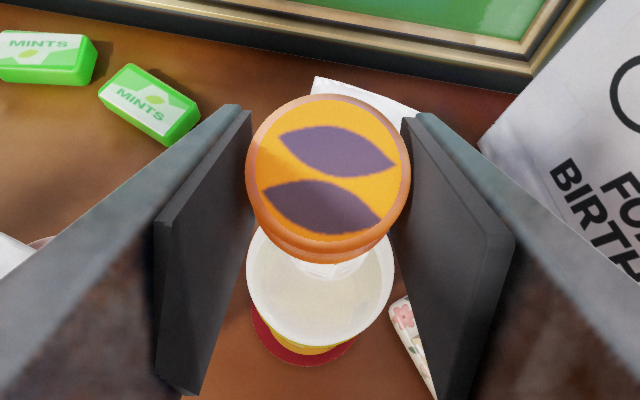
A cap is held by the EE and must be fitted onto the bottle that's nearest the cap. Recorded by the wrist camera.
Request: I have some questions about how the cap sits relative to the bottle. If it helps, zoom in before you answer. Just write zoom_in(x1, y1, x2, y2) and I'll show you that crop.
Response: zoom_in(180, 50, 440, 310)
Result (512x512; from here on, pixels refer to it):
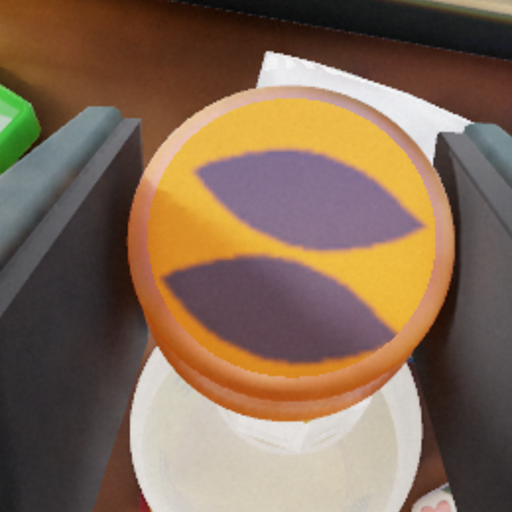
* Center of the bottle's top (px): [299, 341]
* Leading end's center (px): [285, 278]
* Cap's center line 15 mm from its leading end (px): [290, 246]
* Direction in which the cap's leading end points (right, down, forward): [-0.02, 0.19, 0.98]
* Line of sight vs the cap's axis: 12.4°
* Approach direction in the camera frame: [-0.06, 0.35, 0.93]
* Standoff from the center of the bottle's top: 30 mm
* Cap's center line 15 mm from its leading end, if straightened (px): [296, 222]
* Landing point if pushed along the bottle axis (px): [271, 350]
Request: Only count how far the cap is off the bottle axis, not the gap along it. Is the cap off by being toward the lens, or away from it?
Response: Toward the lens, 3 mm.
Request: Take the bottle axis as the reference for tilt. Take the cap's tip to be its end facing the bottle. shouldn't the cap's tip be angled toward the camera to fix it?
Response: yes
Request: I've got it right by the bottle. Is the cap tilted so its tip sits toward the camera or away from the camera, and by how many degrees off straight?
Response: Tip away from the camera, 10.1°
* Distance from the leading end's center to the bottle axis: 5 mm
